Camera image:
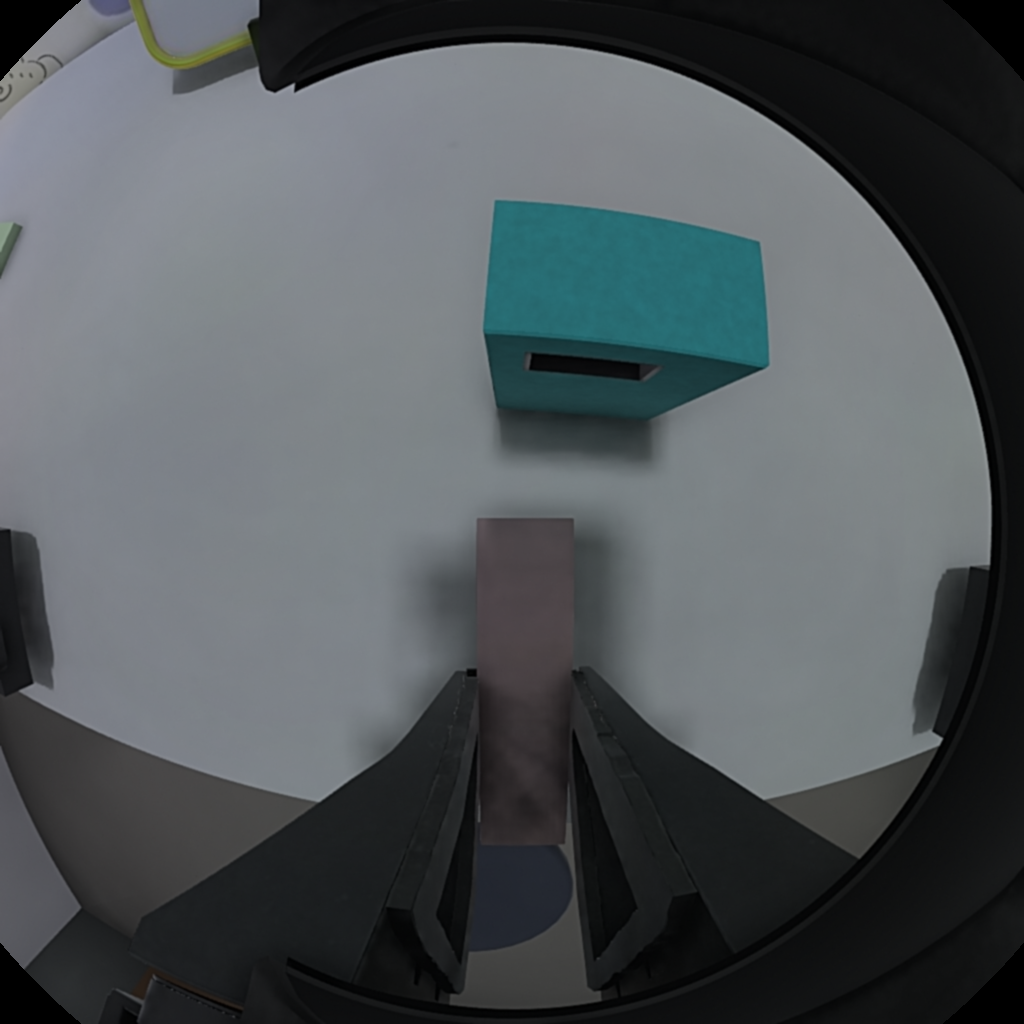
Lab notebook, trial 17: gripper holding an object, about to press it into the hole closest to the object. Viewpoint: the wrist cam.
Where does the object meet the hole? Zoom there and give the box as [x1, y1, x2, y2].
[230, 260, 830, 860]
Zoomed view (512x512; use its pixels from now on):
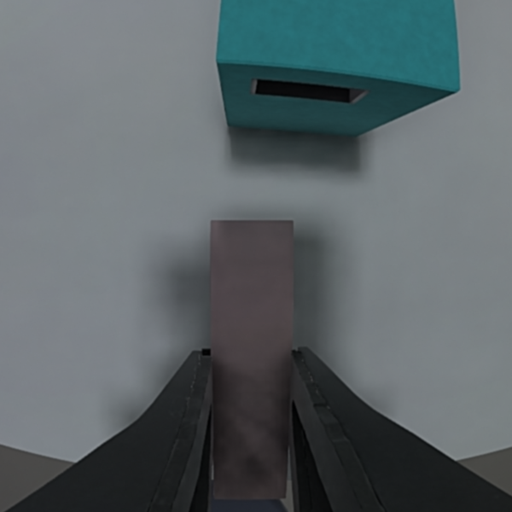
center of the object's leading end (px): (251, 221)
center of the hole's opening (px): (307, 91)
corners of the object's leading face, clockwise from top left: (210, 220), (293, 220), (289, 222), (213, 221)
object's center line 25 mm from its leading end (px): (251, 321)
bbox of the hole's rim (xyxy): [254, 79, 365, 102]
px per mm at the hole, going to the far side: 1.2
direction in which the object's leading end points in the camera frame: [0.00, -1.00, 0.07]
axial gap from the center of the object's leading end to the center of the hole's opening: 0.0304 m
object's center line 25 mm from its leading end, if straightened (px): (244, 318)
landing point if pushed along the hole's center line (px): (259, 99)
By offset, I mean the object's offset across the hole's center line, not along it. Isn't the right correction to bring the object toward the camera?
Yes
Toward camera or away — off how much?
10.5 mm away from the camera.
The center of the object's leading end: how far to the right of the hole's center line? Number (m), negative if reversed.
-0.0112
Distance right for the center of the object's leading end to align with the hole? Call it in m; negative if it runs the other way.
0.0112
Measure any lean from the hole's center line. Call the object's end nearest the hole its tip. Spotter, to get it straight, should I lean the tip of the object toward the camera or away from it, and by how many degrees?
Toward the camera, 7°
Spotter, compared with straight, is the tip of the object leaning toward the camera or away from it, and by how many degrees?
Away from the camera, 7°
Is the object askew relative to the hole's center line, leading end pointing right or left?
left
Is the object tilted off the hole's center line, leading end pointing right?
no
